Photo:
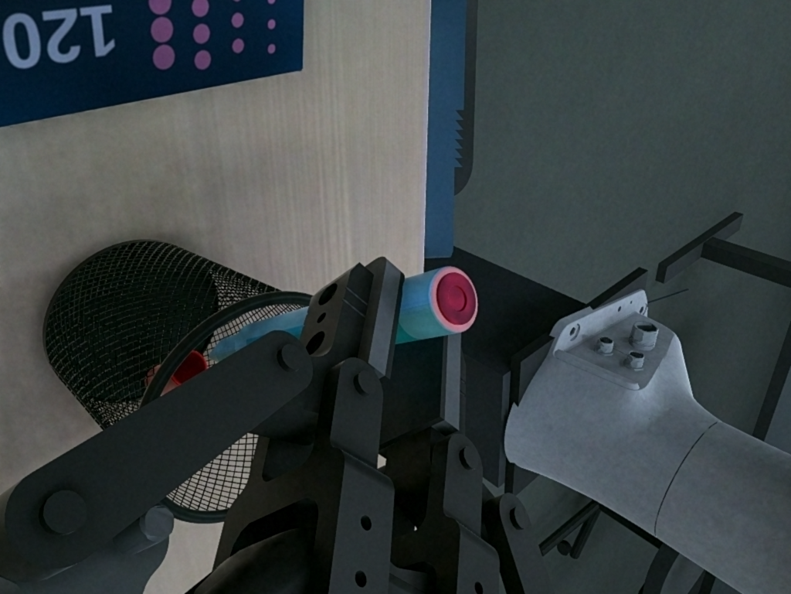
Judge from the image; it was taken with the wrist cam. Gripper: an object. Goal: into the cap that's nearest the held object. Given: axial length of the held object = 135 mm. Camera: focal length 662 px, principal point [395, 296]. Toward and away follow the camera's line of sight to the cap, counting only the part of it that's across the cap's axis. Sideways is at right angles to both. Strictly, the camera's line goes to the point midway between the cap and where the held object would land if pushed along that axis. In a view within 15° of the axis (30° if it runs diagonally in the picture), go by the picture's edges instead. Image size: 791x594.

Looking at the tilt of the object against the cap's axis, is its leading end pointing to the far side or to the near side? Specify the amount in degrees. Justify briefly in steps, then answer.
Leading end at [212, 356]
50 mm back along its center line: [276, 340]
If it were straight, that would be at [265, 331]
The difference has a component of 7.3 px to the far side
At about 2.75 px/mm, that's 7.3 / 2.75 = 2.7 mm
Its rear end leans asin(2.7 / 50) = 3° that way, so its leading end points to the near side
Answer: Near side, 3 degrees

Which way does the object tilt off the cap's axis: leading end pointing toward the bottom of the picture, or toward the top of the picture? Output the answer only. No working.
Up
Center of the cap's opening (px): [188, 368]
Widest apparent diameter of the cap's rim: 33 px
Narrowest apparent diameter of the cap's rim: 32 px
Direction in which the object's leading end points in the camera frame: [-0.64, 0.17, 0.75]
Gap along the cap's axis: 28.4 mm
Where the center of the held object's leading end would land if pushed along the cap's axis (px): [188, 366]
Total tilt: 6 degrees
